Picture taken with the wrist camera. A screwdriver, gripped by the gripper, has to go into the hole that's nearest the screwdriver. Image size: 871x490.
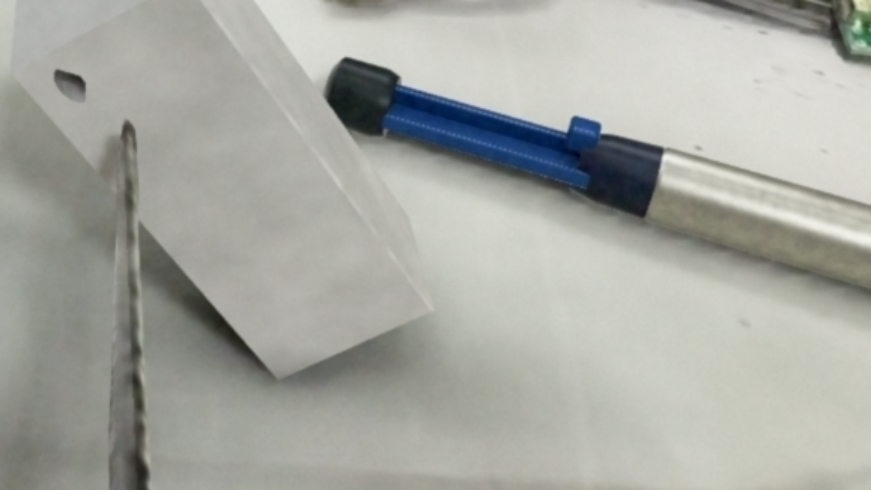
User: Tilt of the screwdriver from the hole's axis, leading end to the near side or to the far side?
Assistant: far side
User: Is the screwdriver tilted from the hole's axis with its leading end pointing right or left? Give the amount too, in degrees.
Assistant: right, 1 degree
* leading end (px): (128, 123)
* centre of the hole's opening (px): (71, 85)
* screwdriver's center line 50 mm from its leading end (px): (128, 360)
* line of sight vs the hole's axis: 37 degrees
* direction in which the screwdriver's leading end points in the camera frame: [-0.03, -0.51, 0.86]
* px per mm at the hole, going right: 6.2
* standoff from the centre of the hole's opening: 10.2 mm
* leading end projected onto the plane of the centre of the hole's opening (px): (127, 84)
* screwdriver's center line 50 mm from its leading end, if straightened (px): (136, 373)
